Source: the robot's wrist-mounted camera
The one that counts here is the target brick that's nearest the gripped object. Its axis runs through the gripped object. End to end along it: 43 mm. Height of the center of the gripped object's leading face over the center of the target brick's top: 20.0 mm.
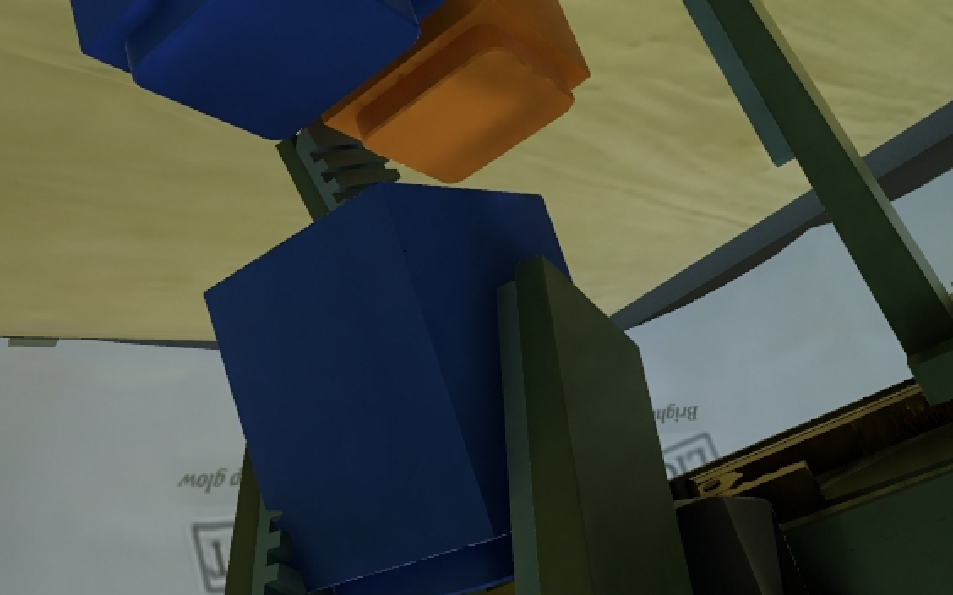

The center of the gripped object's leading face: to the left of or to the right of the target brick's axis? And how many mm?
4.0 mm right
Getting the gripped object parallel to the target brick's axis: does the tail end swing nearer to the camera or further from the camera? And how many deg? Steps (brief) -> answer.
If it were straight, the gripped object would be seen about 64° from end-on
It's seen about 74° from end-on
Its tail end leans 74 - 64 = 10° further from the camera, so its leading end points nearer to the camera
Answer: 10 degrees nearer
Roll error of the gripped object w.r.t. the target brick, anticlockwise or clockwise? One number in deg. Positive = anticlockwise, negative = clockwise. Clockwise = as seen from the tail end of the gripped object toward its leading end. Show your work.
Across its leading end, its midline runs from [295, 288] to [469, 187]
Matched to the target brick, that would run from [284, 288] to [480, 189]
So it's rolled about 8° anticlockwise
Answer: 8
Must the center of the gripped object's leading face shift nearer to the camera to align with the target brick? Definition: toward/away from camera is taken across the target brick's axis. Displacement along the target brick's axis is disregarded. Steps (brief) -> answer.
Leading end at [376, 242], target brick at [282, 57]
Gap along the axis ≈ 20.0 mm
Pushed straight on, it lands at [334, 113]
Its miss has a component of 68.8 px further from the camera
Scale that way ≈ 4.77 px/mm
Offset = 68.8 / 4.77 = 14.4 mm
Answer: Yes
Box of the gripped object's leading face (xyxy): [201, 179, 542, 292]
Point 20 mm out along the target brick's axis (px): [326, 197]
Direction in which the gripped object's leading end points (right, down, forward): [-0.31, -0.94, 0.16]
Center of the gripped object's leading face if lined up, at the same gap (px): [326, 198]
